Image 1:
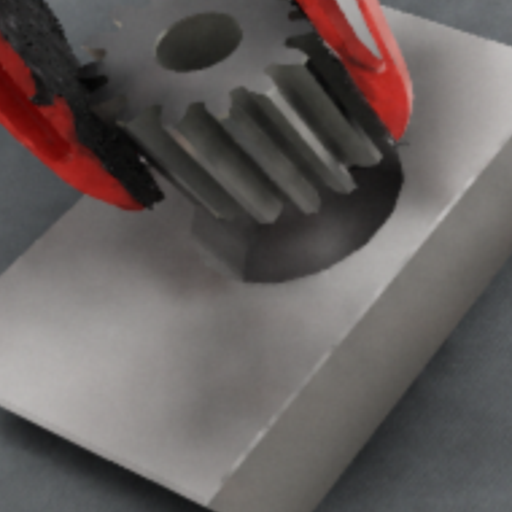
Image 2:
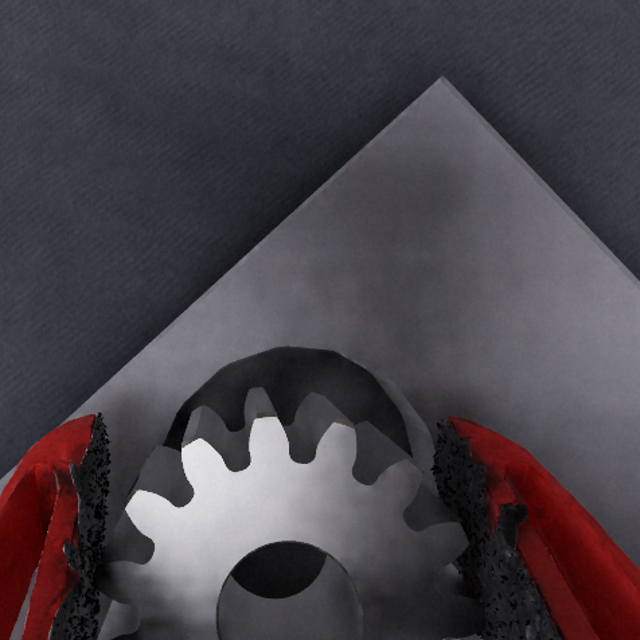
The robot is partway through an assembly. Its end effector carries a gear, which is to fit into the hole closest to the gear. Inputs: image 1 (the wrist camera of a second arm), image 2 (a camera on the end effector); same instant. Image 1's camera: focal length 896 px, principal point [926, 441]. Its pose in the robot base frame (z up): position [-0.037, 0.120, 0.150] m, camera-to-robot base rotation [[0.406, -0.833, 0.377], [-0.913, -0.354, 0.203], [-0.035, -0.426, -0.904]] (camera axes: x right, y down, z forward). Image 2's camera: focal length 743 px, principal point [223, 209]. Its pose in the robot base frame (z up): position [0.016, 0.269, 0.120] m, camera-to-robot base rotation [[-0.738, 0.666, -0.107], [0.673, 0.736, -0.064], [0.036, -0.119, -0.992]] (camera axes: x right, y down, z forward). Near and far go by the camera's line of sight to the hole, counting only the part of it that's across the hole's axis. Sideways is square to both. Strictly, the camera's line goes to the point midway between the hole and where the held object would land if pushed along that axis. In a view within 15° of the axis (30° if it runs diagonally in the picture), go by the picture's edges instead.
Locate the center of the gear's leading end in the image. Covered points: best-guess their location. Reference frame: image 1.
[287, 144]
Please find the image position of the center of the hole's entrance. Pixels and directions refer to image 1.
[298, 197]
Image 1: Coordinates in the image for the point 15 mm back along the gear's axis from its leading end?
[238, 88]
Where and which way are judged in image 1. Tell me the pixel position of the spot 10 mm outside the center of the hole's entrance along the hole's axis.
[265, 165]
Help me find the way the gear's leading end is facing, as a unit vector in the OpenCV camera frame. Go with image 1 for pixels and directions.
[-0.01, 0.43, 0.90]
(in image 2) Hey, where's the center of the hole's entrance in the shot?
[299, 494]
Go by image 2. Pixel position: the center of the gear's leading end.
[274, 541]
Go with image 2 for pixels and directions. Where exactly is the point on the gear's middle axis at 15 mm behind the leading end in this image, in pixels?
[282, 580]
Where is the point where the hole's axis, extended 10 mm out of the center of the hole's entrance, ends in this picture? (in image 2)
[308, 512]
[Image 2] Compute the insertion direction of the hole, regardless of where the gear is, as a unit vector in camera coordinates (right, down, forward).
[-0.04, 0.12, 0.99]
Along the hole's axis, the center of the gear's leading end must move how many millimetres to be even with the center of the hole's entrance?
10.1 mm
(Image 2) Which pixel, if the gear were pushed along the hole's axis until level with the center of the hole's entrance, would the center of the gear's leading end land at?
[267, 519]
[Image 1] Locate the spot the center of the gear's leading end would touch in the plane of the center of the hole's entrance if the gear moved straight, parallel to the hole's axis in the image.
[319, 178]
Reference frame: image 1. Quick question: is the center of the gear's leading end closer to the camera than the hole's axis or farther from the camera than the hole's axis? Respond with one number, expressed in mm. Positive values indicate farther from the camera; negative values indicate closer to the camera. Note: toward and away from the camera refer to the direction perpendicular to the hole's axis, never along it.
1.5
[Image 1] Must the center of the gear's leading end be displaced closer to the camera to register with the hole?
yes
